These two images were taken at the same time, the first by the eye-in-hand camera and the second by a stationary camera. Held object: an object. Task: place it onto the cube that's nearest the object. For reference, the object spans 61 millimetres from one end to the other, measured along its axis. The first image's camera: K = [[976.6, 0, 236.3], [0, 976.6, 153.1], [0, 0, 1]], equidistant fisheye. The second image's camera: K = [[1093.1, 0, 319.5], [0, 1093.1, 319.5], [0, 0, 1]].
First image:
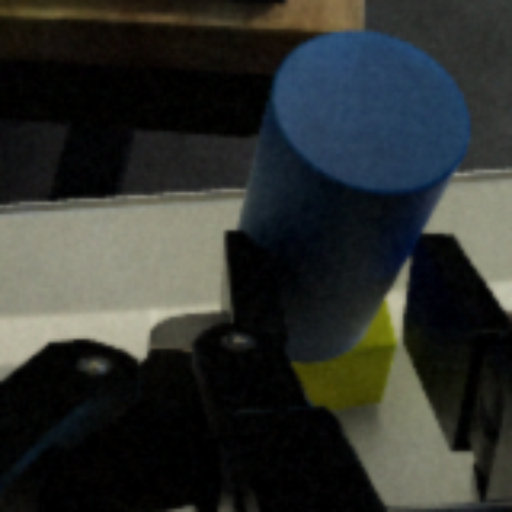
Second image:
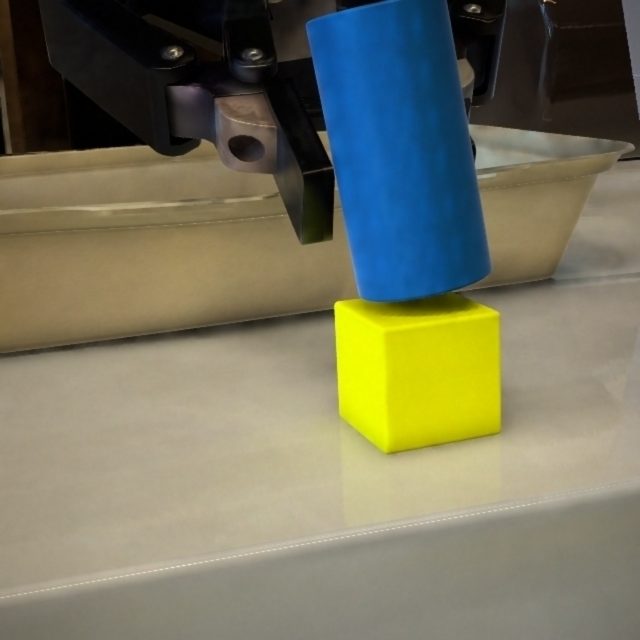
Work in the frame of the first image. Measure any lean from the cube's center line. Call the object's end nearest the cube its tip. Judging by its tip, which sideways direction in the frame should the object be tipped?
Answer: Right
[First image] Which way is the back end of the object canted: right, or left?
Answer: It's canted right.
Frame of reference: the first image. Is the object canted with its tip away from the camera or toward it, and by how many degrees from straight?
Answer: Tip away from the camera, 4.0°
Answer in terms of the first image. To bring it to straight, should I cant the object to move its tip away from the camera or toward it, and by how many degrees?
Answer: Tip toward the camera, 4.0°
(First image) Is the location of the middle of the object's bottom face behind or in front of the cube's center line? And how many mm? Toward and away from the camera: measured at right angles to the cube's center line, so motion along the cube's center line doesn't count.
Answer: in front, 3 mm
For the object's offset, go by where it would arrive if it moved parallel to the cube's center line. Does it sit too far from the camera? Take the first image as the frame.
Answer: No.
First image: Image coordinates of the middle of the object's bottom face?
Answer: (300, 293)
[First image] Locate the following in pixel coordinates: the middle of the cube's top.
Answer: (316, 293)
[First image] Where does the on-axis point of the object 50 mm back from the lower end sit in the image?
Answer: (360, 150)
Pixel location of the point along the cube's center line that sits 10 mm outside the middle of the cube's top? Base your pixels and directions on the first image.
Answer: (318, 267)
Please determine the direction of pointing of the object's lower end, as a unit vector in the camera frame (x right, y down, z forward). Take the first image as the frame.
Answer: [-0.13, 0.56, 0.82]
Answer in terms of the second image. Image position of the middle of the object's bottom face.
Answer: (425, 284)
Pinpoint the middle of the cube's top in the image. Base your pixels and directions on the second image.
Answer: (414, 305)
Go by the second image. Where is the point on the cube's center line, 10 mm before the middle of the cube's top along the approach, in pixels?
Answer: (413, 261)
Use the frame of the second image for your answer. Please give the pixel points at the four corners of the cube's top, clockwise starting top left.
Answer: (332, 300), (443, 285), (502, 311), (380, 329)
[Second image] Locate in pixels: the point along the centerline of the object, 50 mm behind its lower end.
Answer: (381, 58)
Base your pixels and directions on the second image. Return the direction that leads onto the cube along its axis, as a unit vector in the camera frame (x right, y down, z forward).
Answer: [0.05, 0.97, 0.26]
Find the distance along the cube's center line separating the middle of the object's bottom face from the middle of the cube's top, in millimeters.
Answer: 4 mm
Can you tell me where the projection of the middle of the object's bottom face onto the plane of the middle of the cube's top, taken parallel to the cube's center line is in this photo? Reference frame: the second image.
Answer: (426, 301)
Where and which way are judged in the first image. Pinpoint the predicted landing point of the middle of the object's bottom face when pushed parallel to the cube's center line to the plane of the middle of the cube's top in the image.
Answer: (299, 304)
